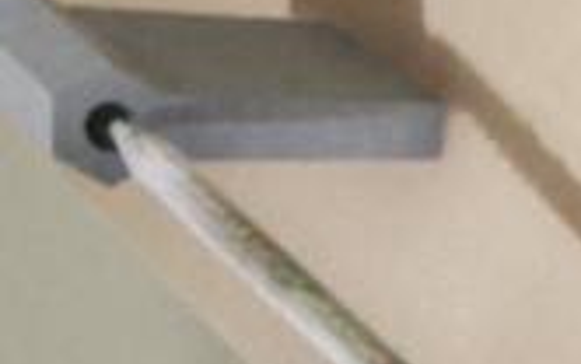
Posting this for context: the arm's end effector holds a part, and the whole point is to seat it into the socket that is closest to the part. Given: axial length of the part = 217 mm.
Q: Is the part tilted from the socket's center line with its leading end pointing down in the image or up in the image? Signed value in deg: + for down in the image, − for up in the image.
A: -8
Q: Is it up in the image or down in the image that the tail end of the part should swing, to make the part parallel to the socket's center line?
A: Up
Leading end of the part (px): (118, 127)
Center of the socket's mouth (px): (111, 127)
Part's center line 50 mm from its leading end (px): (331, 325)
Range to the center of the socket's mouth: 28.7 cm
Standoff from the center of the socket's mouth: 1.7 mm
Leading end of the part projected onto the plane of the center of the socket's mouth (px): (113, 123)
